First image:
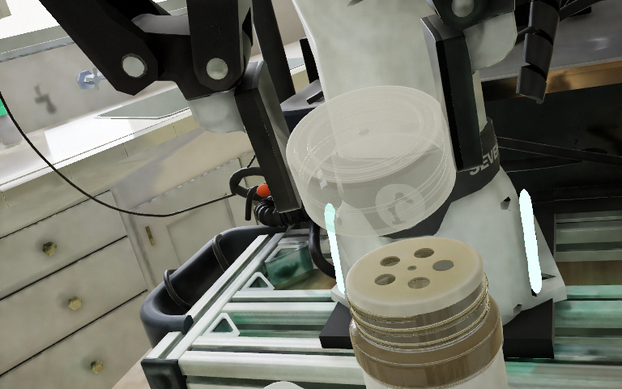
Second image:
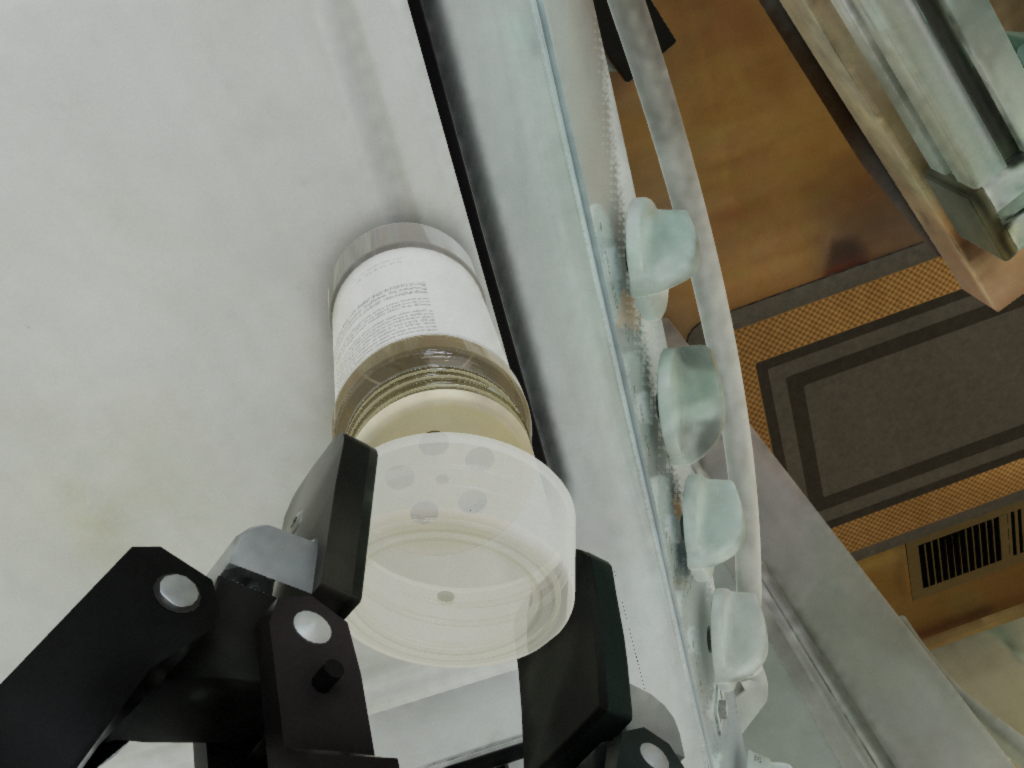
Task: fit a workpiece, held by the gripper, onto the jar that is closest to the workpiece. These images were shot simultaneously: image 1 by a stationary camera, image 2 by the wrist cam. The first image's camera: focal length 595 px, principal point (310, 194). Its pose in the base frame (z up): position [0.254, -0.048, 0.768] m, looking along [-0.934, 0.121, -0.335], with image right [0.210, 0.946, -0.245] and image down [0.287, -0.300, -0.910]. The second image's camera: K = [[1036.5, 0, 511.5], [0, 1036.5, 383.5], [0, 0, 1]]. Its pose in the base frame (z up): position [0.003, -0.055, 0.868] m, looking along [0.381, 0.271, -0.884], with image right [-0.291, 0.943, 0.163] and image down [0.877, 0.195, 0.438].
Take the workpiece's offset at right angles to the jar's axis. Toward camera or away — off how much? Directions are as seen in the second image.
8 mm toward the camera.
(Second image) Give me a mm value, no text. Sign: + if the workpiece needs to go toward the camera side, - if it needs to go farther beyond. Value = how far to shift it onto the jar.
-8
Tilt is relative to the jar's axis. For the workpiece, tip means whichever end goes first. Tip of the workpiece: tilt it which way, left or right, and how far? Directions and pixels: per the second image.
14° to the left
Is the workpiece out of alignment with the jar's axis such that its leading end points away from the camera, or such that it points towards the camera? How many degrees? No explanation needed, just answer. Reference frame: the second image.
towards, 14°
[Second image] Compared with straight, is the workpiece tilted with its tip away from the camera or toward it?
It's tilted with its tip toward the camera.
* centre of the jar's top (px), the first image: (411, 267)
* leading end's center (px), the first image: (377, 181)
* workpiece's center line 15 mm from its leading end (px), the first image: (365, 139)
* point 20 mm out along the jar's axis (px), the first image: (398, 204)
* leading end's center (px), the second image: (454, 517)
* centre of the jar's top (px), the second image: (442, 480)
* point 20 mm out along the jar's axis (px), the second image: (453, 534)
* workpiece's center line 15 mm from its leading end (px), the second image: (447, 584)
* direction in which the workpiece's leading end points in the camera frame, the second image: [0.05, -0.67, 0.74]
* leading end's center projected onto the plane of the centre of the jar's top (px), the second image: (440, 447)
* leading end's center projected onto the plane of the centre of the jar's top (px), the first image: (395, 260)
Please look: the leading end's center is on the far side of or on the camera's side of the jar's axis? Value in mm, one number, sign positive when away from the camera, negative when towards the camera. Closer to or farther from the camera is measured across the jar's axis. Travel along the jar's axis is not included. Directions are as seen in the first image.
+6
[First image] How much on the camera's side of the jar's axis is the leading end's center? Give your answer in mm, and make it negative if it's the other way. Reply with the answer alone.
-6
